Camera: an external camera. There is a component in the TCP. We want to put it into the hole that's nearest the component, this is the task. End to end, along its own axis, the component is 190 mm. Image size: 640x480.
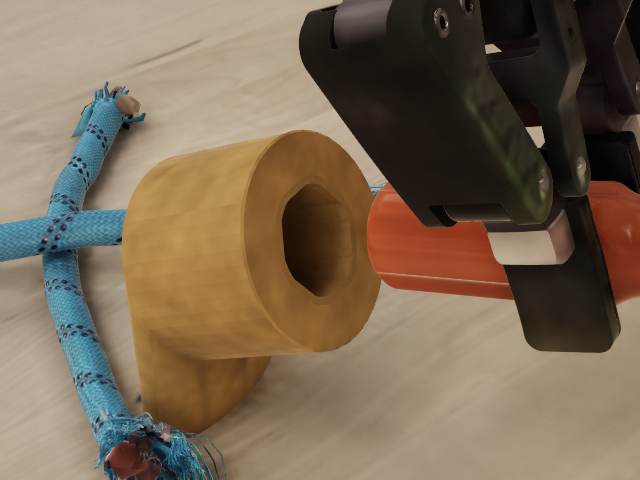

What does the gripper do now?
Tilt the component's rear end 10° up in the image and 6° toward the camera, pivoting on its leading end. Then slide it straight in.
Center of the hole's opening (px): [318, 239]
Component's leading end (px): [388, 230]
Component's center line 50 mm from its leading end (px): [571, 242]
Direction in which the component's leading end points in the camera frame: [-0.84, -0.06, 0.54]
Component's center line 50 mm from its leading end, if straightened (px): [560, 207]
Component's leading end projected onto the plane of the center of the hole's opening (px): [318, 240]
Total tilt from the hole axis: 11°
